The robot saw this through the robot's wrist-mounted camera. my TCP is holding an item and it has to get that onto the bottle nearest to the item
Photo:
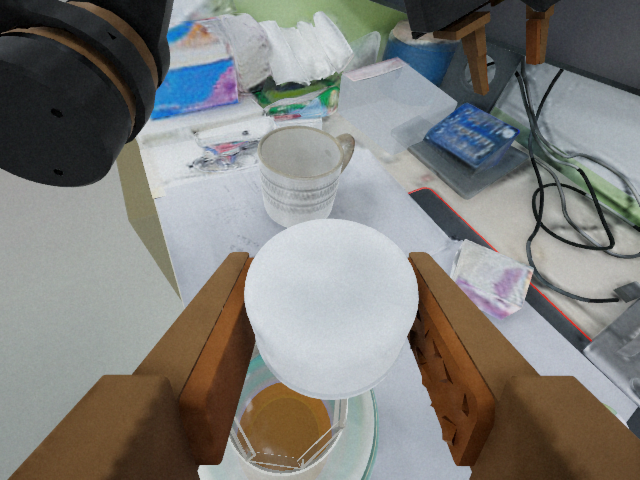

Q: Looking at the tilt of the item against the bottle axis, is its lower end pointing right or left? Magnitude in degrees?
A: Right, 7°
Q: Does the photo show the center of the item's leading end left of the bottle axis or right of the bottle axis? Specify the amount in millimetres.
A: Right, 4.7 mm
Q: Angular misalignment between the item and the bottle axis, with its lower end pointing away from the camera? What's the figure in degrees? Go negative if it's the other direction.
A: -3
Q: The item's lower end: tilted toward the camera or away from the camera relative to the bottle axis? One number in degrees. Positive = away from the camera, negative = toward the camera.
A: -3
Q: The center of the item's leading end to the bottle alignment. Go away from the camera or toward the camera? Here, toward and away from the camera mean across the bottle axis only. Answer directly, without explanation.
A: Toward
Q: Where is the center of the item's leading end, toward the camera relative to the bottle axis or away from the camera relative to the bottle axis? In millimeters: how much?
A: Away, 14.1 mm
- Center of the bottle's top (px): [286, 388]
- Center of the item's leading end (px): [329, 319]
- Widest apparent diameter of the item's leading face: 148 px
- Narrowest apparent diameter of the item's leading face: 139 px
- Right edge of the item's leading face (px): [403, 335]
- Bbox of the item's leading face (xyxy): [255, 260, 403, 400]
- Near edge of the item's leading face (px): [310, 398]
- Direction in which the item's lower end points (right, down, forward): [0.01, 0.66, 0.75]
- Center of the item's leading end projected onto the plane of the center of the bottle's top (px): [326, 326]
